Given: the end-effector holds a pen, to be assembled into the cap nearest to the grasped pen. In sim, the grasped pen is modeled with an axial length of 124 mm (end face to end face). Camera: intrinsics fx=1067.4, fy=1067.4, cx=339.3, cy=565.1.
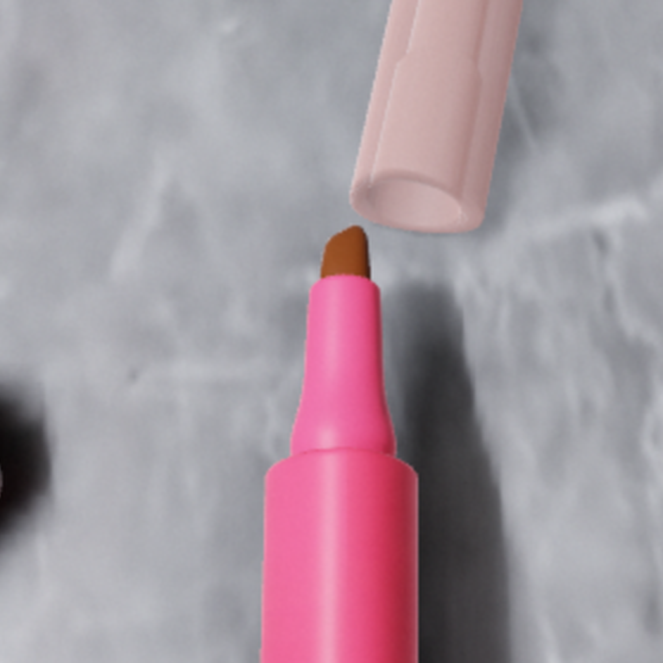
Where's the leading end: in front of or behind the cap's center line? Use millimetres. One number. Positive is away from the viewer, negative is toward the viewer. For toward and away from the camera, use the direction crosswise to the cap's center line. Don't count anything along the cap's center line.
-9.1
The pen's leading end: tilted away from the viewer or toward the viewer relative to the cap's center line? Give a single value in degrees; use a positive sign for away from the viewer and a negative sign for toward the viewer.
5
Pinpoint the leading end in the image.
(350, 224)
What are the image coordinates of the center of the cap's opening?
(413, 205)
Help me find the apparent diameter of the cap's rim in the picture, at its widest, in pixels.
93 px
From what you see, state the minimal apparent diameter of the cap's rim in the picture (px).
41 px
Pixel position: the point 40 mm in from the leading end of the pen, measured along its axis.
(345, 604)
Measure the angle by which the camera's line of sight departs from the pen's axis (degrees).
62°
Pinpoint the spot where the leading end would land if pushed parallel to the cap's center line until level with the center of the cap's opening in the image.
(364, 156)
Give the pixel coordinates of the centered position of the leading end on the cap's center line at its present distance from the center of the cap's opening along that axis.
(400, 269)
